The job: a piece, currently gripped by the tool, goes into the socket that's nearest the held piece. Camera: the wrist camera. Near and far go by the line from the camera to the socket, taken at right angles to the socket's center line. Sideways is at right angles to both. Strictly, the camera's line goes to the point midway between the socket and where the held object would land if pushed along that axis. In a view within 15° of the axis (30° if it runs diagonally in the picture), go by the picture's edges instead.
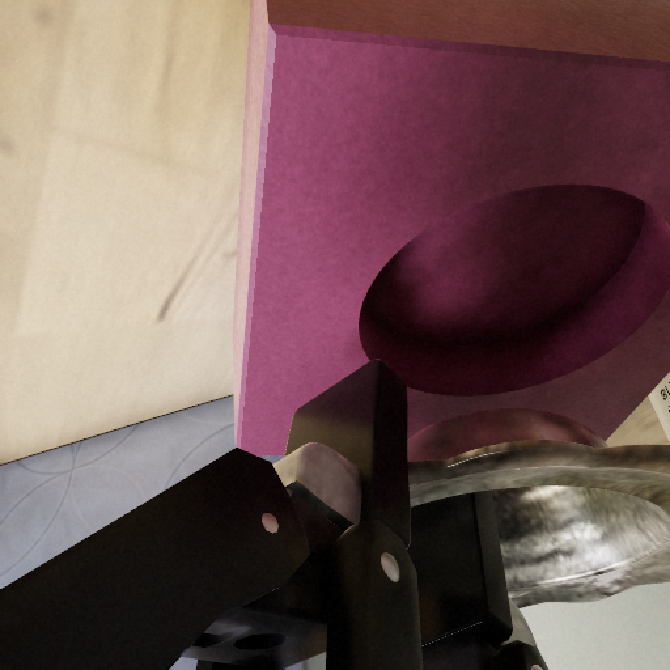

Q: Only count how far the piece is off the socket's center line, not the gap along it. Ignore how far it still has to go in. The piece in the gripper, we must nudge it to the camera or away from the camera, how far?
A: To the camera, 29 mm.
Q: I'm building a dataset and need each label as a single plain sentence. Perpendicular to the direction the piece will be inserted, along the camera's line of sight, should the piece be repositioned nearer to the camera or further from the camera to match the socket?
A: It should be repositioned nearer to the camera.
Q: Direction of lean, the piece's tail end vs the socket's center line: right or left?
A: left
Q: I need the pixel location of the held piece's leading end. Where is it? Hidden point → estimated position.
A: (490, 447)
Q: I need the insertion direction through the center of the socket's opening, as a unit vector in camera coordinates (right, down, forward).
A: [-0.11, -0.78, 0.61]
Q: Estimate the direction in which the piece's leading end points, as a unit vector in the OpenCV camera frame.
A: [-0.01, -0.81, 0.58]
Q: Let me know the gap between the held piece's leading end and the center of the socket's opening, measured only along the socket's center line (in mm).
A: 13
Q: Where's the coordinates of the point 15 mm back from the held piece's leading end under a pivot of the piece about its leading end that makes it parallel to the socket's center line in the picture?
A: (509, 511)
